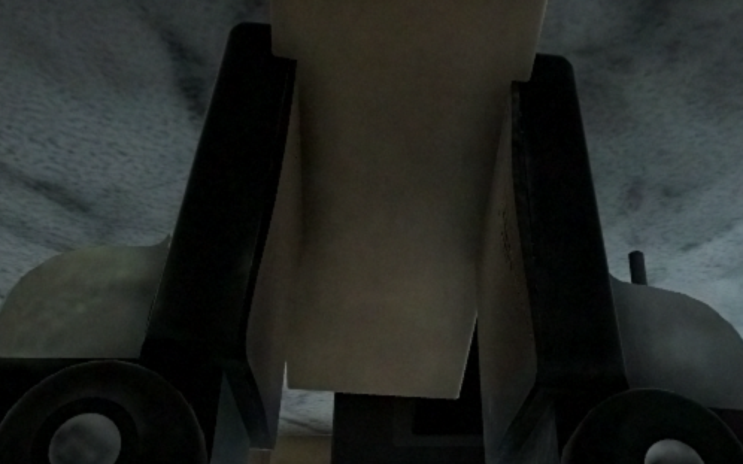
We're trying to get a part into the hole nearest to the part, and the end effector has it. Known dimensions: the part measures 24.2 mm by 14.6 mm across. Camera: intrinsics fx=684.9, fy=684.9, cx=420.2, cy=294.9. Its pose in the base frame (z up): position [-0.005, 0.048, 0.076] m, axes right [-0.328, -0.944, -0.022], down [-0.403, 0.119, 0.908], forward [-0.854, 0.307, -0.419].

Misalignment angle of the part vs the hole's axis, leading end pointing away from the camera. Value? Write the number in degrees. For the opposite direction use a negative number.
-23
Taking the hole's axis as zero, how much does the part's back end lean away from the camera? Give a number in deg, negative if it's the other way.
+23
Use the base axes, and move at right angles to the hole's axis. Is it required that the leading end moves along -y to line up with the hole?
yes
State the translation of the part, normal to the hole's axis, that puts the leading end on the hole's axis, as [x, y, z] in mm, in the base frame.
[-5.7, -17.3, 0.4]
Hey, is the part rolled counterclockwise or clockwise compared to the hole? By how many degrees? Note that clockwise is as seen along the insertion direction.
0°
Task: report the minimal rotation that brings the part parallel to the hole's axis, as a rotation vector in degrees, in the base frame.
[-7, -21, 6]
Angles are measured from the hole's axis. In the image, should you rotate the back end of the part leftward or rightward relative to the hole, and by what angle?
Leftward, 6°
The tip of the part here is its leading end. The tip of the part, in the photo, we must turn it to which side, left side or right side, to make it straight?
right
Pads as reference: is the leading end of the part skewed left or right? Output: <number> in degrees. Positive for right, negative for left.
0
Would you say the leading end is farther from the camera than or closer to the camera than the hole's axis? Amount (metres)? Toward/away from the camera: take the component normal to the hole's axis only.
0.0003 m farther
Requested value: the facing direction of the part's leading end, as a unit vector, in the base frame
[-0.84, 0.39, 0.38]
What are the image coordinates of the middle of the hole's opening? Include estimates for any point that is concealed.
(492, 383)
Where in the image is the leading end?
(375, 357)
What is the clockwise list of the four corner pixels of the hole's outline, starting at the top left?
(412, 336), (569, 335), (579, 434), (411, 434)
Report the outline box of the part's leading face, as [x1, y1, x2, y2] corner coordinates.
[286, 317, 458, 400]
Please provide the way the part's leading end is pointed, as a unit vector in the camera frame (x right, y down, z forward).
[-0.10, 0.73, 0.68]
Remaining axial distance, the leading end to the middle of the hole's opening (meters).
0.0108 m
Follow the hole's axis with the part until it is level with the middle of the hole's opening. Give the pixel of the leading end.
(380, 379)
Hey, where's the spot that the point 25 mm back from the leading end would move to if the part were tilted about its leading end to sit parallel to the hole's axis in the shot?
(359, 283)
